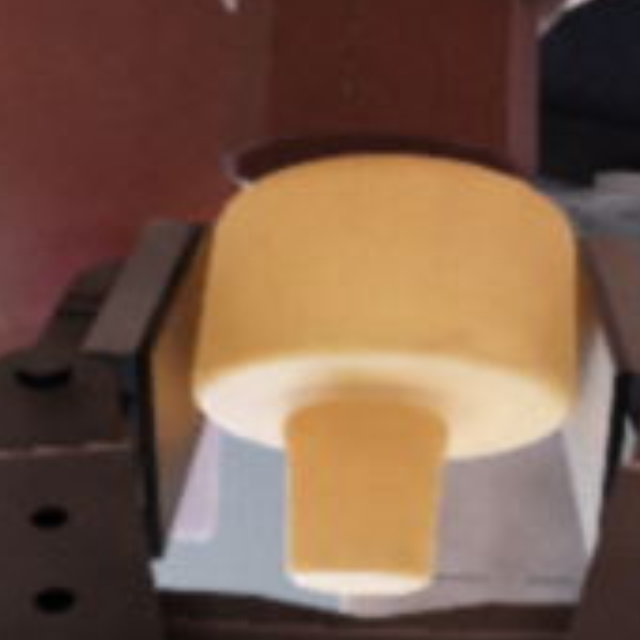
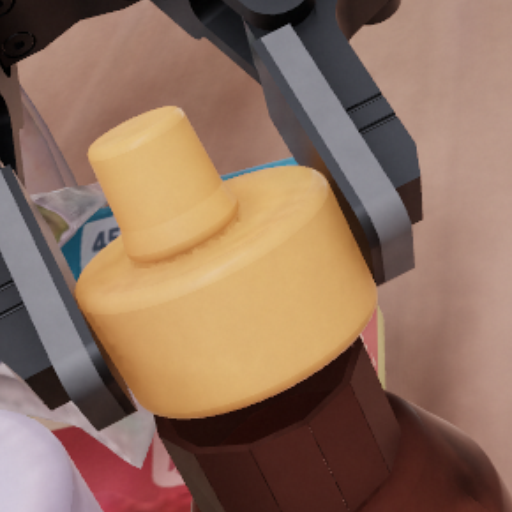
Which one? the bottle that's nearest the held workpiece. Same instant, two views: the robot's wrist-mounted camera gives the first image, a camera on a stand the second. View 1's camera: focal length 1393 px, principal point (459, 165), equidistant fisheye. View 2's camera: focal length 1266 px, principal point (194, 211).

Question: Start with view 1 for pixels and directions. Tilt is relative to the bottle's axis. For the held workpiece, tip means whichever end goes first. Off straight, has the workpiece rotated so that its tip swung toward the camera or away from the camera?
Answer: Away from the camera
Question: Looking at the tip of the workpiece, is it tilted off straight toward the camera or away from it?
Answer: Away
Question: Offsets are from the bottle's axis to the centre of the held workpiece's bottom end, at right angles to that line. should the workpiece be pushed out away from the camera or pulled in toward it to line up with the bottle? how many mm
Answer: pulled in toward the camera, 2.6 mm
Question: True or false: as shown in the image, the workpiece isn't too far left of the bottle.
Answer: True
